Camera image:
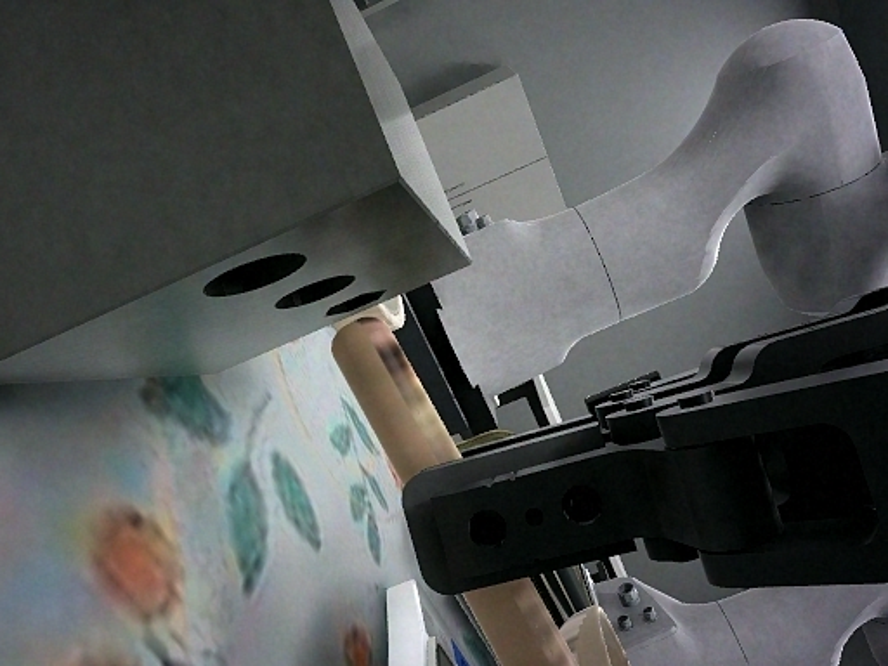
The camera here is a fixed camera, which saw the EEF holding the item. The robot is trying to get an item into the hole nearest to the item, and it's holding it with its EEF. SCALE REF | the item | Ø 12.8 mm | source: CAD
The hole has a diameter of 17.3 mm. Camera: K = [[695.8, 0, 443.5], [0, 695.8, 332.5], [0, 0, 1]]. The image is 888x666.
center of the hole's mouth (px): [315, 292]
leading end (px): [351, 324]
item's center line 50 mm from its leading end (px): [474, 546]
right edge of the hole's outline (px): [355, 277]
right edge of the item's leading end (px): [374, 311]
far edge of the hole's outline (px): [319, 300]
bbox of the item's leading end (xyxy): [328, 310, 373, 337]
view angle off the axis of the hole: 78 degrees
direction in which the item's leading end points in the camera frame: [-0.49, -0.86, 0.12]
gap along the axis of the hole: 9.0 mm
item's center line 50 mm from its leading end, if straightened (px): [443, 560]
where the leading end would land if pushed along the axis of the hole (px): [335, 283]
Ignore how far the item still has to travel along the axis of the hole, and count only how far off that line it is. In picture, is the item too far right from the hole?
Yes
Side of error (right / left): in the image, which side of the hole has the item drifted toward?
Right
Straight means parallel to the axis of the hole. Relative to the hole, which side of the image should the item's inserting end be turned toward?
Right
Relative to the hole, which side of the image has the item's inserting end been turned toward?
Left
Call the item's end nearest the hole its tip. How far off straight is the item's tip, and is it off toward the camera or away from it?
2°, away from the camera
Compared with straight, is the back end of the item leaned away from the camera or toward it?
Toward the camera
